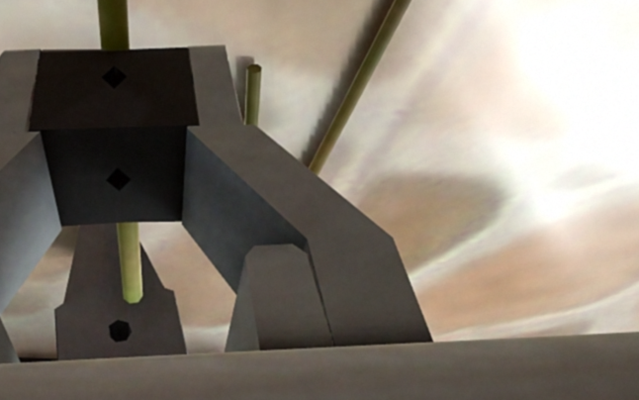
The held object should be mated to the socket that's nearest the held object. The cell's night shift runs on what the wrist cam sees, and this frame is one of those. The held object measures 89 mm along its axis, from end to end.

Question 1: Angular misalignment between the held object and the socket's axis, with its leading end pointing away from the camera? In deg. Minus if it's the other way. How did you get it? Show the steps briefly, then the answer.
Leading end at (132, 295)
50 mm back along its center line: (119, 92)
If it were straight, that would be at (124, 110)
The difference has a component of 19.4 px away from the camera
At about 4.8 px/mm, that's 19.4 / 4.8 = 4.0 mm
Its back end leans asin(4.0 / 50) = 5° that way, so its leading end points toward the camera
Final answer: -5

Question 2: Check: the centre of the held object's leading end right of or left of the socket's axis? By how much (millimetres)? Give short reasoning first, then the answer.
Leading end at (132, 295), socket at (119, 330)
Gap along the axis ≈ 9.6 mm
Pushed straight in, it lands at (133, 317)
Its miss has a component of 15.2 px right
Scale that way ≈ 4.68 px/mm
Offset = 15.2 / 4.68 = 3.2 mm
Final answer: right, 3.2 mm

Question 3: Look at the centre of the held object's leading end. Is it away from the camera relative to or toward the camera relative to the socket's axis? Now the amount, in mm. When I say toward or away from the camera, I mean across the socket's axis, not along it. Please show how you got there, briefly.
Leading end at (132, 295), socket at (119, 330)
Gap along the axis ≈ 9.6 mm
Pushed straight in, it lands at (133, 317)
Its miss has a component of 11.8 px away from the camera
Scale that way ≈ 4.29 px/mm
Offset = 11.8 / 4.29 = 2.8 mm
Final answer: away, 2.8 mm

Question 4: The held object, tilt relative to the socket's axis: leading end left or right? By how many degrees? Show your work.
Leading end at (132, 295)
50 mm back along its center line: (119, 92)
If it were straight, that would be at (124, 110)
The difference has a component of 3.4 px left
At about 7.27 px/mm, that's 3.4 / 7.27 = 0.5 mm
Its back end leans asin(0.5 / 50) = 1° that way, so its leading end points right
Final answer: right, 1 deg

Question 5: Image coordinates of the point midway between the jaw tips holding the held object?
(118, 81)

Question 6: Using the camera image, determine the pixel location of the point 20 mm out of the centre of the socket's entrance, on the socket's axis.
(115, 282)

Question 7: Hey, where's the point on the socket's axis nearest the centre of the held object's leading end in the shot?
(117, 309)

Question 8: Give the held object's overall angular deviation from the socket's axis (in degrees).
5 deg
